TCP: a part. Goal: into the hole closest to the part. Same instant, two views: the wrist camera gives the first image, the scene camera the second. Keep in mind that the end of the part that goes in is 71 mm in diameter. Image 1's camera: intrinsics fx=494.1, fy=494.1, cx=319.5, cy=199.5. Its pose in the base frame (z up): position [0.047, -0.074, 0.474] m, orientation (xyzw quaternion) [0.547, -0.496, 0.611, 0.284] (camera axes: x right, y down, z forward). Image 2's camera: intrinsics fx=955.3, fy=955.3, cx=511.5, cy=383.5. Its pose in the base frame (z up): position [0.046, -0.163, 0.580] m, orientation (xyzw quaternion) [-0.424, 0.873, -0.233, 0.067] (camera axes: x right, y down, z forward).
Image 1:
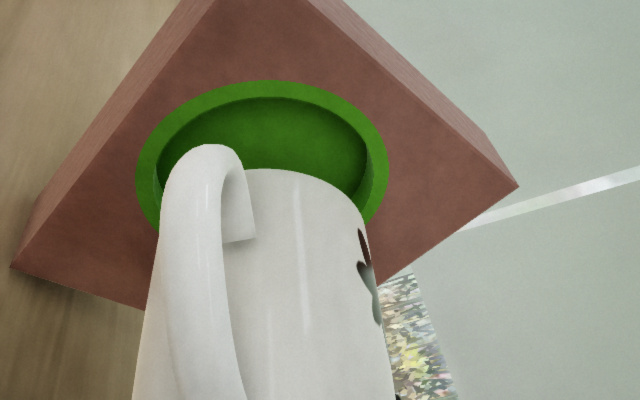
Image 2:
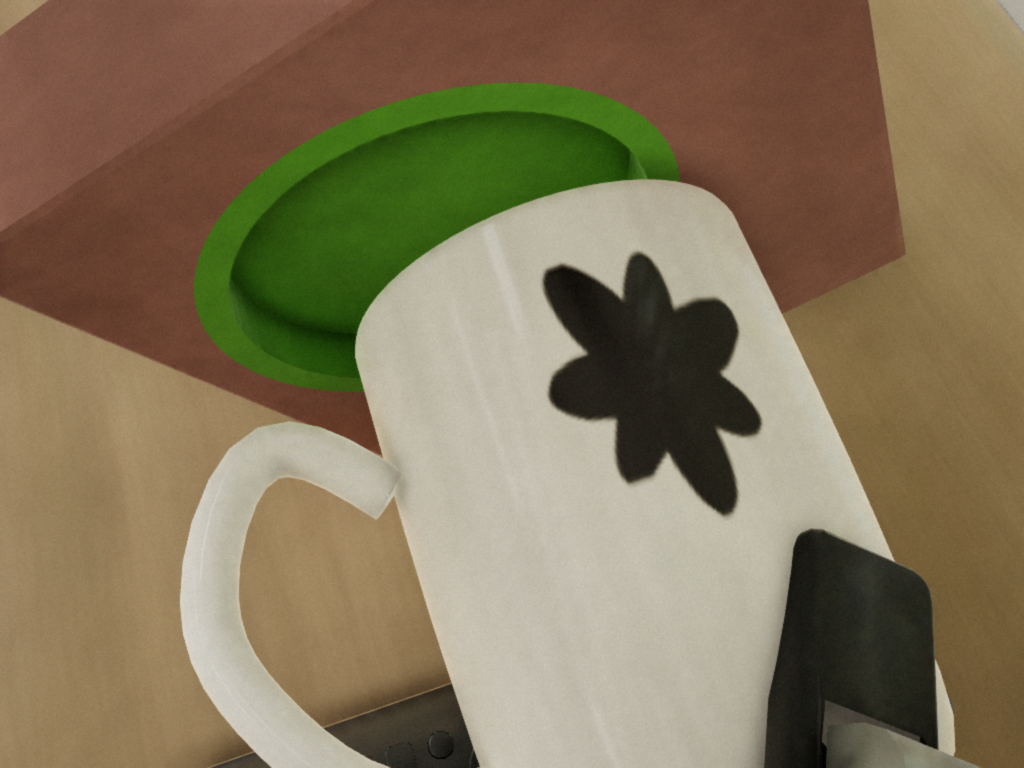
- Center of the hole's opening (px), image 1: [267, 190]
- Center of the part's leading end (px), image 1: [265, 240]
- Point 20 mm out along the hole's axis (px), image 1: [271, 234]
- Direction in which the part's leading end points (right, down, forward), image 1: [-0.08, -0.73, 0.68]
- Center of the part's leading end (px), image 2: [546, 299]
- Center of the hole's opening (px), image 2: [448, 267]
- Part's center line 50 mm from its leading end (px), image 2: [646, 563]
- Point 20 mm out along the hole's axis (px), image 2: [480, 366]
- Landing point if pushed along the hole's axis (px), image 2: [536, 273]
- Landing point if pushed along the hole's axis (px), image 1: [263, 227]

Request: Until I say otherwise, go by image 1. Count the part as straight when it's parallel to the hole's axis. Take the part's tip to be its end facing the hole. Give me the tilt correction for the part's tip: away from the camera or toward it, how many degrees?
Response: Away from the camera, 3°

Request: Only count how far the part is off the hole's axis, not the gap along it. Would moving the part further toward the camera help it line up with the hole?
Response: Yes

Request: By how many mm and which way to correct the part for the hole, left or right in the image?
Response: 2 mm right

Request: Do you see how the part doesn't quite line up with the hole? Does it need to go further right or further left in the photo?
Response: It needs to go further right.

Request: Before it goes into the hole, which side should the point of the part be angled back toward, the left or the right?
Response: It should be angled back toward the left.

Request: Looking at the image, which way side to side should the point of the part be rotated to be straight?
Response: Left

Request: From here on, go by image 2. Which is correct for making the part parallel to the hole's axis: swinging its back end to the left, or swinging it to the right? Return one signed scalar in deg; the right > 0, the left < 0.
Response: -1
